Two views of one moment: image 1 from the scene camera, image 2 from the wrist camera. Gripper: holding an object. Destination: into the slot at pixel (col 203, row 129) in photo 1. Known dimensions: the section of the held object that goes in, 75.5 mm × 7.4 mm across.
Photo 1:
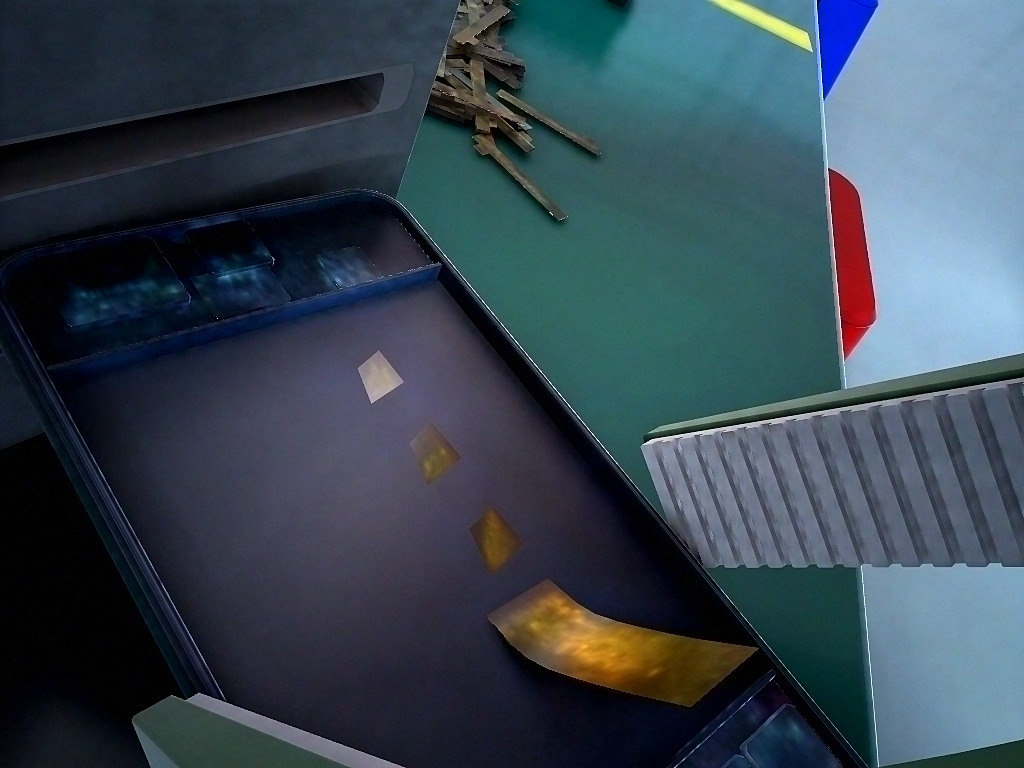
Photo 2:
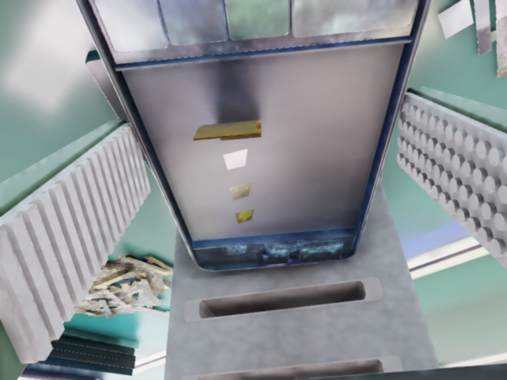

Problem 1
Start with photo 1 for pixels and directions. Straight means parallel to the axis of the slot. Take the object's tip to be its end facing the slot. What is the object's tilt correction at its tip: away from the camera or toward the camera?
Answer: The tip needs 4° toward the camera.
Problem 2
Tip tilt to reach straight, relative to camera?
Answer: 4° toward the camera.
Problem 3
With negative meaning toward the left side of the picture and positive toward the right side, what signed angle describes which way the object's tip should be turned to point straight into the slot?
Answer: -5°
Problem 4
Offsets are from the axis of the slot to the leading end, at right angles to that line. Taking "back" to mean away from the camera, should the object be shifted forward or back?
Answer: forward
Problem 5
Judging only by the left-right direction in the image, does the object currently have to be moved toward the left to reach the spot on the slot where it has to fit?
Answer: No
